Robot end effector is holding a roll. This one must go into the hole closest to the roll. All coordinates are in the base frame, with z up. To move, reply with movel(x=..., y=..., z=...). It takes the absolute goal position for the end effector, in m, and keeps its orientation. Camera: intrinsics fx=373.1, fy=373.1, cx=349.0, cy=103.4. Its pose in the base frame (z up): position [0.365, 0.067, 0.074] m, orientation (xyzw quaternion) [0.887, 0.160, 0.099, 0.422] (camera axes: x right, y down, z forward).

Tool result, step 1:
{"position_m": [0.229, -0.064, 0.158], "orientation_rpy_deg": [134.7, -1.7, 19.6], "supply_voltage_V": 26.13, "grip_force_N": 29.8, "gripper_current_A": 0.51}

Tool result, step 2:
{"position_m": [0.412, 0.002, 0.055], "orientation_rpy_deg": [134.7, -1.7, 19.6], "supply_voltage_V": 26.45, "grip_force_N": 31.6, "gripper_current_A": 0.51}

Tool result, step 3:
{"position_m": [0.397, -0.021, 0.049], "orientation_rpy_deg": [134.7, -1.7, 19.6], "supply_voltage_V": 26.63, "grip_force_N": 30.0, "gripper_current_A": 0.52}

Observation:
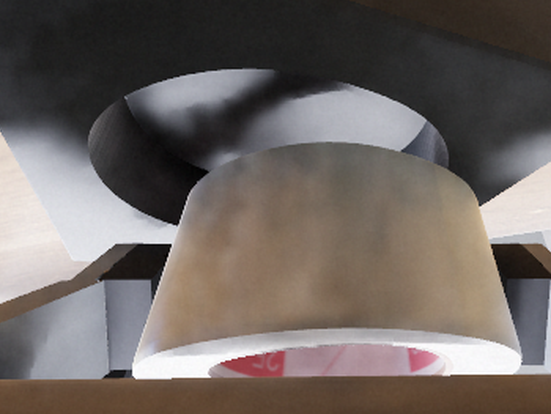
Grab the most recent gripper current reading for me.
0.52 A
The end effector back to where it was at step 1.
movel(x=0.229, y=-0.064, z=0.158)
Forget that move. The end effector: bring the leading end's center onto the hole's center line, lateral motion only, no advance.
movel(x=0.381, y=-0.010, z=0.049)
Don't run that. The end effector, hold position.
movel(x=0.397, y=-0.021, z=0.049)
